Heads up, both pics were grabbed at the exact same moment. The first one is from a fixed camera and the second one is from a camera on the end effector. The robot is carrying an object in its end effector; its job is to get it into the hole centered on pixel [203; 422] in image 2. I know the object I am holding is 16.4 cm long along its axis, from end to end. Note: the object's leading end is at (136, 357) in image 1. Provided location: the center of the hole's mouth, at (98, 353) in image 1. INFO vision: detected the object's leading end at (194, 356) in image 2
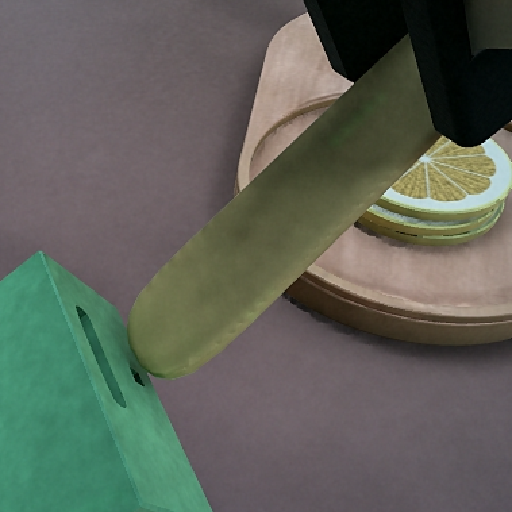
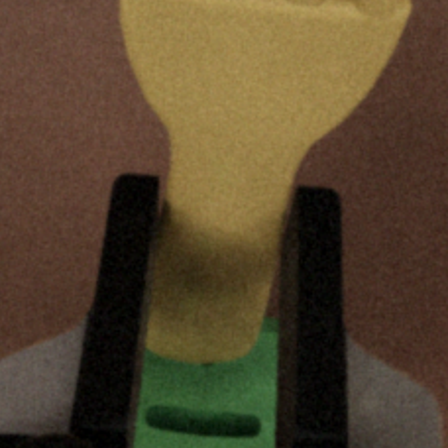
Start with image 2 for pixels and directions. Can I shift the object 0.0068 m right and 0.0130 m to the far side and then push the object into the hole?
Not yet. That move goes the wrong way. Tilt the object's back end 11 degrees to the far side, pivoting on its leading end. Move the object 0.0068 m right and 0.0130 m to the near side. Then guide it straight in.
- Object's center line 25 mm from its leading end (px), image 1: (219, 277)
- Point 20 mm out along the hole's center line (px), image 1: (182, 295)
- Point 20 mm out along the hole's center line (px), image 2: (218, 385)
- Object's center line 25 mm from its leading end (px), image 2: (201, 324)
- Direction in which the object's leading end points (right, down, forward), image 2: [-0.15, 0.46, 0.88]
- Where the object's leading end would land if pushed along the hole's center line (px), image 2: (193, 360)
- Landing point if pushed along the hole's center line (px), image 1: (128, 363)

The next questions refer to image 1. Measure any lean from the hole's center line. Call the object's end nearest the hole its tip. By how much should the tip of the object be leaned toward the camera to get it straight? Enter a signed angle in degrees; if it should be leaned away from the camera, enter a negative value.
7°
